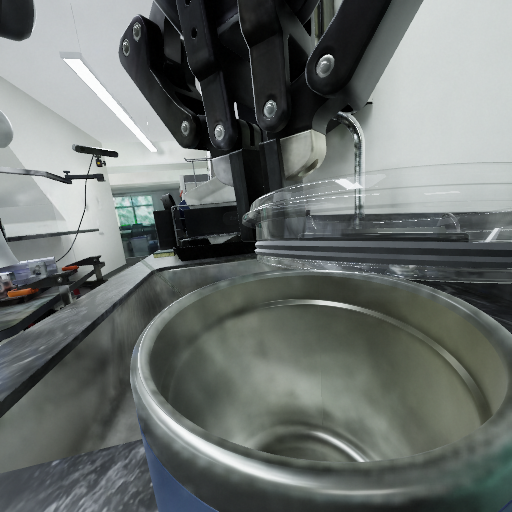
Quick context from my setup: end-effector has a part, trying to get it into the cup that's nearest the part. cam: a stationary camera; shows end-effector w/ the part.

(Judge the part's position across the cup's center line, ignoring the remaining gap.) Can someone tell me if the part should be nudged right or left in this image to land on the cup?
It should be nudged left.
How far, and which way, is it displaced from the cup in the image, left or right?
22.2 mm right
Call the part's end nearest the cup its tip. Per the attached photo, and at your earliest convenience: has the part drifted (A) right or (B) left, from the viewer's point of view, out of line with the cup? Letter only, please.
A
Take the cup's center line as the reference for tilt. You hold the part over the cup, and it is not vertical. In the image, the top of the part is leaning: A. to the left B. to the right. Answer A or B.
B
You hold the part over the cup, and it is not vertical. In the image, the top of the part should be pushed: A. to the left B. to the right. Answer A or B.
A
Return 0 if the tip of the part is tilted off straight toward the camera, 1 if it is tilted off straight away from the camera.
0
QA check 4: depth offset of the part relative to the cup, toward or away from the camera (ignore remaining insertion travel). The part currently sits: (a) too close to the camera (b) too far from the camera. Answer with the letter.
b
